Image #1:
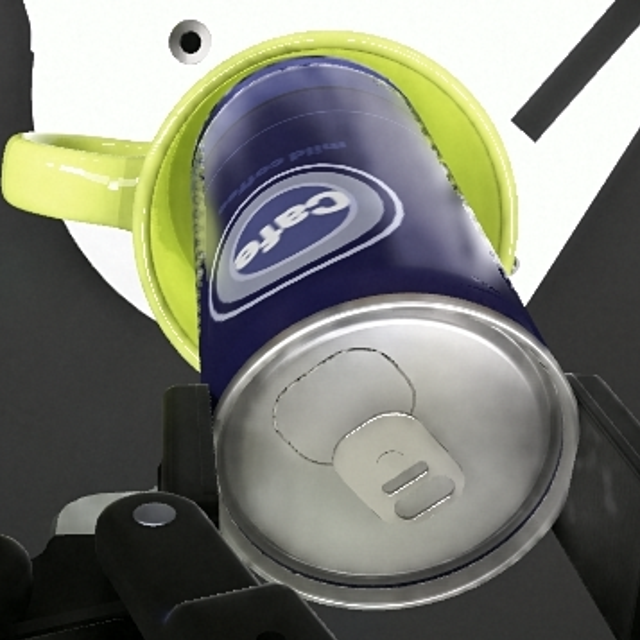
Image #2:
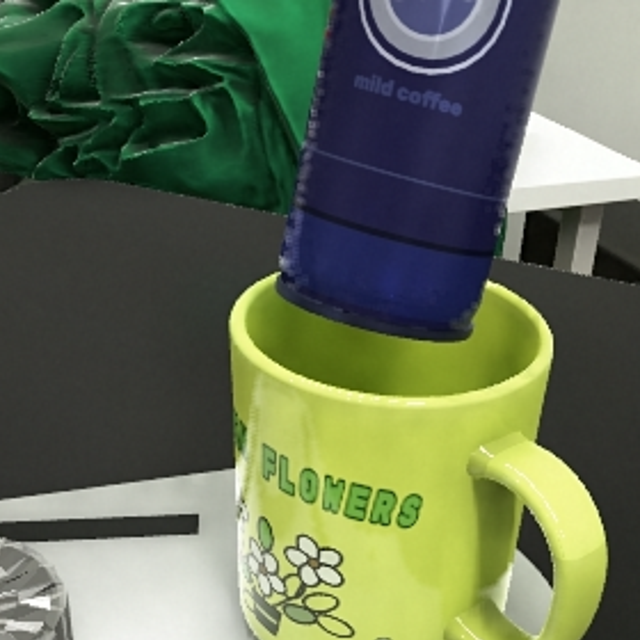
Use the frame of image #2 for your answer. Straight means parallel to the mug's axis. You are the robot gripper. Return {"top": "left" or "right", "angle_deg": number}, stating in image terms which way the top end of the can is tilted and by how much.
{"top": "right", "angle_deg": 9}
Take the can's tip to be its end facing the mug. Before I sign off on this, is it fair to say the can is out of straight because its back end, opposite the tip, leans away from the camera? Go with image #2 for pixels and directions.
Yes
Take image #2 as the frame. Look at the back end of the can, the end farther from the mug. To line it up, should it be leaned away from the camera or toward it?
Toward it
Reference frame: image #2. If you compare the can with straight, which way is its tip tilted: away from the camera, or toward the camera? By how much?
Toward the camera, 14 degrees
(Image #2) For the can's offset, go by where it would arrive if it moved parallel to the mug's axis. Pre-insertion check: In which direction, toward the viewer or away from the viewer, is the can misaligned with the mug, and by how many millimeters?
Toward the viewer, 13.1 mm
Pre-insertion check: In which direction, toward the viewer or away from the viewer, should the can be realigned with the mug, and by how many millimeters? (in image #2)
Away from the viewer, 13.1 mm
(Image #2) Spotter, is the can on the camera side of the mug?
Yes
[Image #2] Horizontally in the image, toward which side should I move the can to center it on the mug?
The right.
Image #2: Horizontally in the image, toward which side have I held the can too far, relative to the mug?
The left.
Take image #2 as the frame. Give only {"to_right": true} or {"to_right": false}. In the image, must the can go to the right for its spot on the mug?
{"to_right": true}
